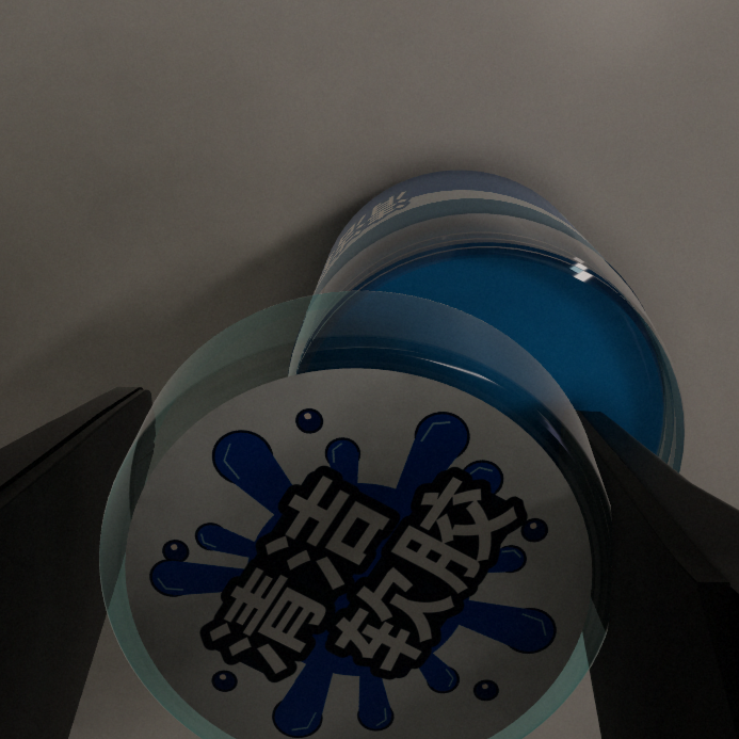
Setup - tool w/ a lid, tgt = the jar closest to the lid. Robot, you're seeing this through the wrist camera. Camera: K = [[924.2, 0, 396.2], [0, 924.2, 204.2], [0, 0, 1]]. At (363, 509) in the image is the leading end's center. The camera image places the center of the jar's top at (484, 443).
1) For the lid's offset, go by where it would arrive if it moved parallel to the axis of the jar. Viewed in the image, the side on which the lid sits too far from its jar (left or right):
Left
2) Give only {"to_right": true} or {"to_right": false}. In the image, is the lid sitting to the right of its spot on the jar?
{"to_right": false}
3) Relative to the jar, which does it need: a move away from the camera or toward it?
toward
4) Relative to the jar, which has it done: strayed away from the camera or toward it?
away
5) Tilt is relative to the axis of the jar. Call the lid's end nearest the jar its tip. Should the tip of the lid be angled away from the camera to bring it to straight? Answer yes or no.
yes
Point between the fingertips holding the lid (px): (371, 389)
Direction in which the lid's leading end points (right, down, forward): [0.01, -0.26, 0.97]
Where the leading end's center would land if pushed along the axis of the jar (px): (367, 458)
